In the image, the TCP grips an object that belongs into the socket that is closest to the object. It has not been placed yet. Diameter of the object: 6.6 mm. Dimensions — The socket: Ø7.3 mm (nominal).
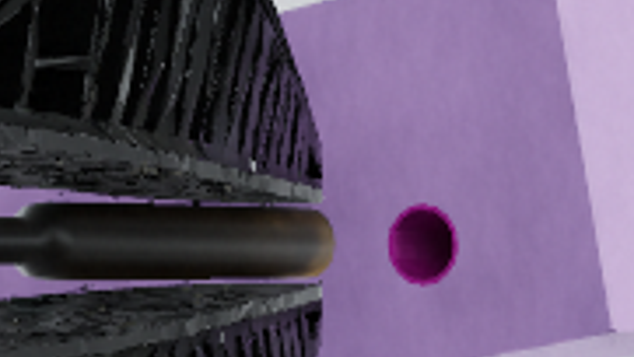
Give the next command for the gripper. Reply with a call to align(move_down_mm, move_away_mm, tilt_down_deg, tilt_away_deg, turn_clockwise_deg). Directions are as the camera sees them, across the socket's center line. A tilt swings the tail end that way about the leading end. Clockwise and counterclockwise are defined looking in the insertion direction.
align(0.1, 2.0, 0, -13, 0)
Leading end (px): [312, 242]
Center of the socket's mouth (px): [422, 244]
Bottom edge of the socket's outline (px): [422, 280]
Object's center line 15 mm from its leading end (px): [174, 242]
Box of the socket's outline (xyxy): [392, 209, 453, 280]
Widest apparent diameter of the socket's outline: 72 px
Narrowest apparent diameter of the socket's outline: 61 px
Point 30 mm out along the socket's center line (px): [227, 242]
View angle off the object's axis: 50 degrees
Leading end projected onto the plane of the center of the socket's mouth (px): [439, 244]
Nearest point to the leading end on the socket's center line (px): [294, 243]
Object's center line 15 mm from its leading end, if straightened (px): [203, 241]
